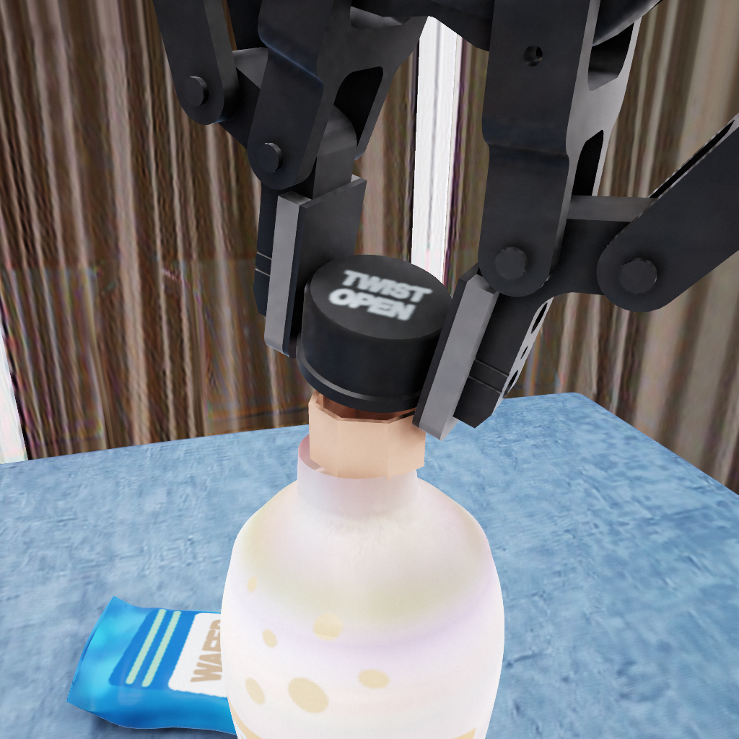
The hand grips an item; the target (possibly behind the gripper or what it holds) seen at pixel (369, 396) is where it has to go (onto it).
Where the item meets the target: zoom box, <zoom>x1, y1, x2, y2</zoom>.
<zoom>310, 230, 530, 450</zoom>
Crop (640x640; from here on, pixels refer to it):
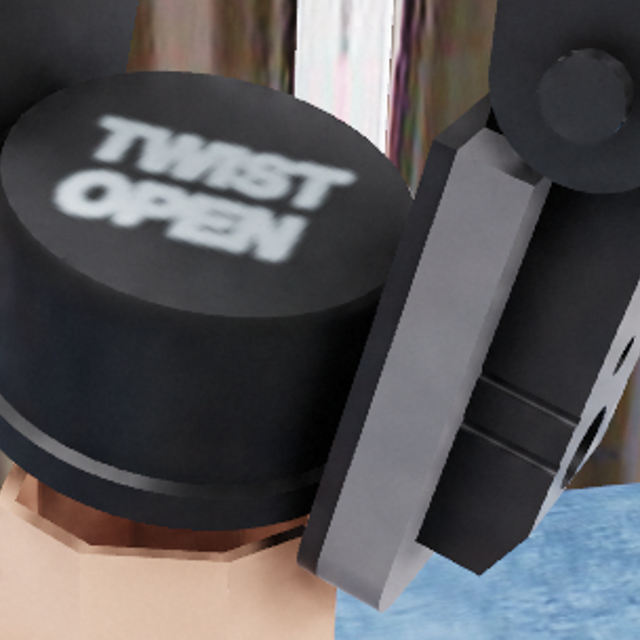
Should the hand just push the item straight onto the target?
No. Swing the item's back end 8 degrees to the left and 19 degrees further from the camera, pivoting on its lower end. Then guide it straight on.
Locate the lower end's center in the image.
(178, 373)
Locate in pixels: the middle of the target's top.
(173, 483)
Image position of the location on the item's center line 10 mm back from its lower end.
(199, 268)
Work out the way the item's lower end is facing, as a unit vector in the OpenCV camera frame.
[-0.15, 0.74, 0.65]
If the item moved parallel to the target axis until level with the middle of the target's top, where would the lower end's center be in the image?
(176, 479)
